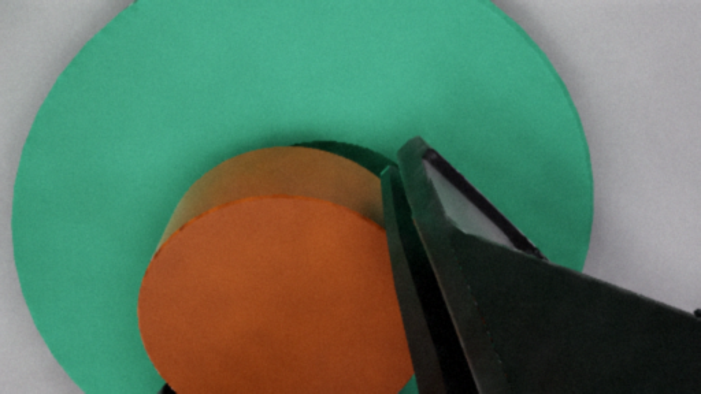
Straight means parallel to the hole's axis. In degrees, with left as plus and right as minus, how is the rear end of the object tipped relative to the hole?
+7°

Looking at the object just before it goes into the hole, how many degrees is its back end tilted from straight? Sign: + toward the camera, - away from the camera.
-2°

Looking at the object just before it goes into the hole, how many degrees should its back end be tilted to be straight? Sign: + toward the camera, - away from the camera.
+2°

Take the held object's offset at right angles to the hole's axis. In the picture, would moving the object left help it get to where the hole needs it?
No

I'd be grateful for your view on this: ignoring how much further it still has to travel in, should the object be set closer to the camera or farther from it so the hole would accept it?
farther

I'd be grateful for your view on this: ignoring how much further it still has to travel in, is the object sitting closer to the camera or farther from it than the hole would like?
closer
